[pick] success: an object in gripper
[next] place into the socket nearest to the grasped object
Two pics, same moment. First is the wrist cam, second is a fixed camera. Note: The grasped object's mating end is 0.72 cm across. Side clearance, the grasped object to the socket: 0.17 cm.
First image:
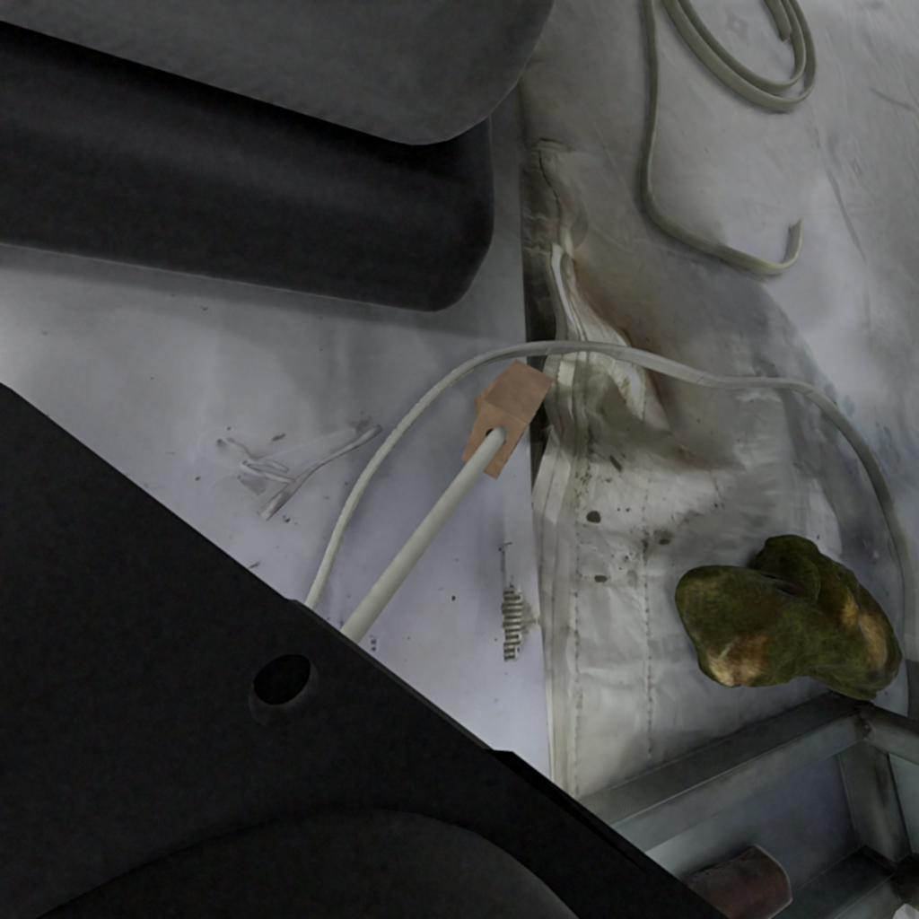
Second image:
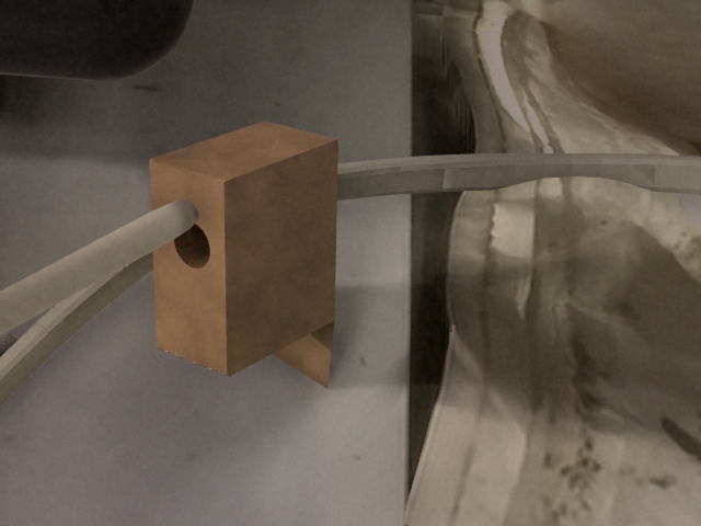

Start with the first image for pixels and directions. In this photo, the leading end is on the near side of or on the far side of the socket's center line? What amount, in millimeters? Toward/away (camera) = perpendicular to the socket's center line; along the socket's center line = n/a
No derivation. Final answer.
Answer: 8.8 mm to the near side
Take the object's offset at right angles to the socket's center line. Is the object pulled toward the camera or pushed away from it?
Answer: pulled
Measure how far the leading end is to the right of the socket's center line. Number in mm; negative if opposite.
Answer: 0.6
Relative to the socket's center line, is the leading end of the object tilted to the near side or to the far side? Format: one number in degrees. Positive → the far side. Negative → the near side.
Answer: -8.7
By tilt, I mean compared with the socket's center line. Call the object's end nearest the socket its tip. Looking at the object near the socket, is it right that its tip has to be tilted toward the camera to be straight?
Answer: No
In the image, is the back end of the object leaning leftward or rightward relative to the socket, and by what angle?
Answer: Leftward, 2.1°
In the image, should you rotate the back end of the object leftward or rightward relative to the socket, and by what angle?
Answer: Rightward, 2.1°
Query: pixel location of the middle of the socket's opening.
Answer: (495, 437)
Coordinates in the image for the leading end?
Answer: (503, 428)
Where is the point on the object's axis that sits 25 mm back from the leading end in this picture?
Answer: (474, 468)
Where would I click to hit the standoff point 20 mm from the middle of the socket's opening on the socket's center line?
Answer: (476, 466)
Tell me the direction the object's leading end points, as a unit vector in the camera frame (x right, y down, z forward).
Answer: [0.54, -0.70, 0.46]
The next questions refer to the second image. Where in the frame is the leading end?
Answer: (193, 208)
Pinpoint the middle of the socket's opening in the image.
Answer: (191, 244)
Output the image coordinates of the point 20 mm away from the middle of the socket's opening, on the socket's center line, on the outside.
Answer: (122, 273)
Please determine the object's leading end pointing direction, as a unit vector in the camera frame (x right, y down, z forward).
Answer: [0.64, -0.41, 0.65]
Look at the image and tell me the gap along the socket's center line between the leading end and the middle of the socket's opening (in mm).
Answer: 0.7
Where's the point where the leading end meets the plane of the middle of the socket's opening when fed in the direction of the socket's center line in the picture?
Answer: (195, 207)
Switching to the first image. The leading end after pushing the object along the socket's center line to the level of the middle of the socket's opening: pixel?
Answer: (504, 427)
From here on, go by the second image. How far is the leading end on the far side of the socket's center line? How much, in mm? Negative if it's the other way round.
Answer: -5.5
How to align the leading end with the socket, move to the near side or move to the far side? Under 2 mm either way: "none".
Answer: far side
